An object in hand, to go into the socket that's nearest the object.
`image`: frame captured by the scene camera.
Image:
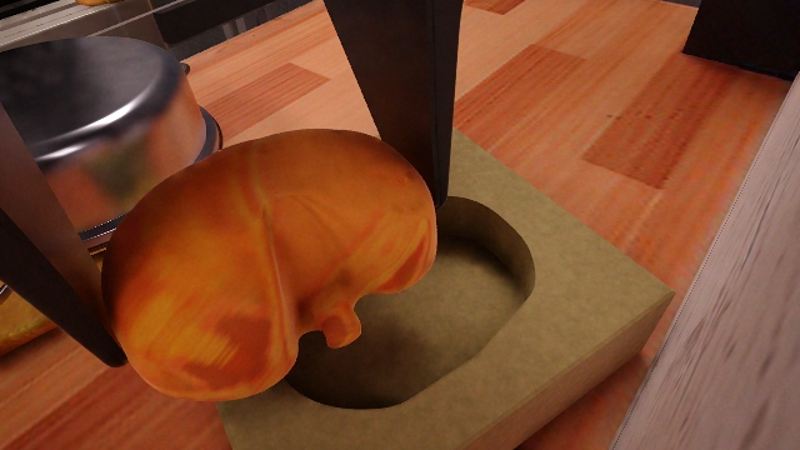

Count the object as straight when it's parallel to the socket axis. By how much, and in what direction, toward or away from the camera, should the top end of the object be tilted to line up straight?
2° toward the camera
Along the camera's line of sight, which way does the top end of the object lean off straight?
Away from the camera
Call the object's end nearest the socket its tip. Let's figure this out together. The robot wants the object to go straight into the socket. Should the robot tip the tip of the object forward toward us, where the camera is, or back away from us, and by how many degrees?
Back away from us, 2 degrees.
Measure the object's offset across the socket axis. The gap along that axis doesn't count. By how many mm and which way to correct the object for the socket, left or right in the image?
23 mm right
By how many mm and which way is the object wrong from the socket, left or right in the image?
23 mm left
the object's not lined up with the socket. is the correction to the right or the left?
to the right
